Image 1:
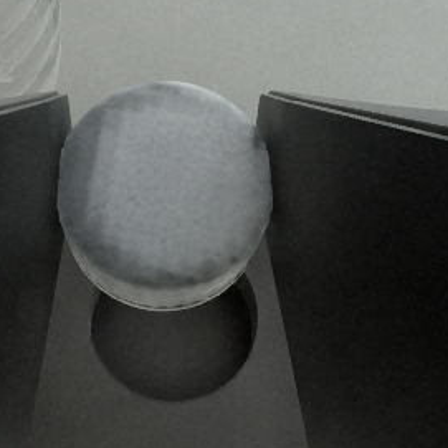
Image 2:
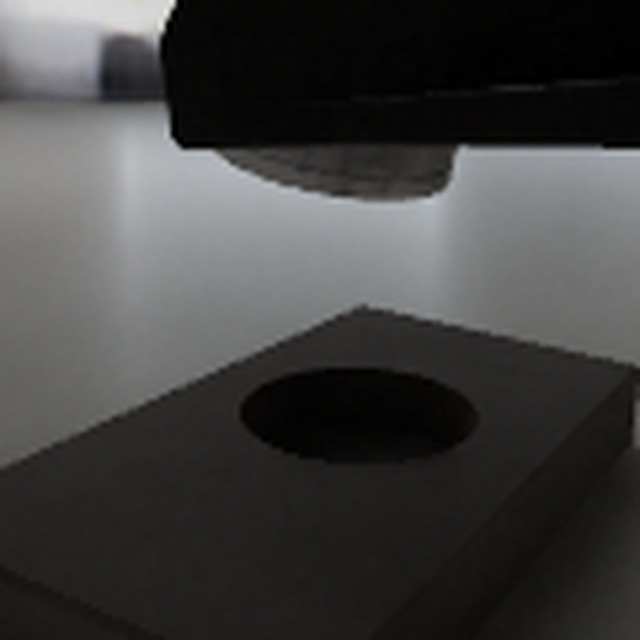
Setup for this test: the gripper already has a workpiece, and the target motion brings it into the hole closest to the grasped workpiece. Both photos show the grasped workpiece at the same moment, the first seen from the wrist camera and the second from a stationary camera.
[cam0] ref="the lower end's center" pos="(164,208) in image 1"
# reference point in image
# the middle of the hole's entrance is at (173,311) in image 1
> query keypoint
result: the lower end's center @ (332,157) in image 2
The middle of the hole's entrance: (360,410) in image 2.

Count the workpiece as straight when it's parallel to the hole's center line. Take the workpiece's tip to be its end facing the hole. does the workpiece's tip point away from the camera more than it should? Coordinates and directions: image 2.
yes
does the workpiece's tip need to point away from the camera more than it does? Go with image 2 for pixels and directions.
no
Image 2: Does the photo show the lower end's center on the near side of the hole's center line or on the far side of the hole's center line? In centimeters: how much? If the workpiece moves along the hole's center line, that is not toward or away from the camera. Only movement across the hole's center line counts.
0.0 cm
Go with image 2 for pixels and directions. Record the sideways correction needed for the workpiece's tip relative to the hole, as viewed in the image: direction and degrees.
Right, 8°
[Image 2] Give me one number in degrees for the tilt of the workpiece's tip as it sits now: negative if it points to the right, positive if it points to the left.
+8°
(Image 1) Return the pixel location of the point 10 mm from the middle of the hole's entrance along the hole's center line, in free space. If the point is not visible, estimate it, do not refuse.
(175,290)
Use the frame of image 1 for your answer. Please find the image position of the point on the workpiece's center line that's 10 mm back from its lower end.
(165,186)
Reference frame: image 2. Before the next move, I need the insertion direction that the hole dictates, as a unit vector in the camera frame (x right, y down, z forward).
[-0.06, 0.96, 0.26]
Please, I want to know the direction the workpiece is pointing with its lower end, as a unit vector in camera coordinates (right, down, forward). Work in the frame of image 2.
[-0.20, 0.91, 0.37]
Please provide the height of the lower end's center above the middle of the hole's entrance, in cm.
3.2
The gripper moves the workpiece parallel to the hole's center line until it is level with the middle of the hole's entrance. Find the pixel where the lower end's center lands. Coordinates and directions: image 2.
(323,407)
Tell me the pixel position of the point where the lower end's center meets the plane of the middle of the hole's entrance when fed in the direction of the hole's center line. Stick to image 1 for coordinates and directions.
(159,290)
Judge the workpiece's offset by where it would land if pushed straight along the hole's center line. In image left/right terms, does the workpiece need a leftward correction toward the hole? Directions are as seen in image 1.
No
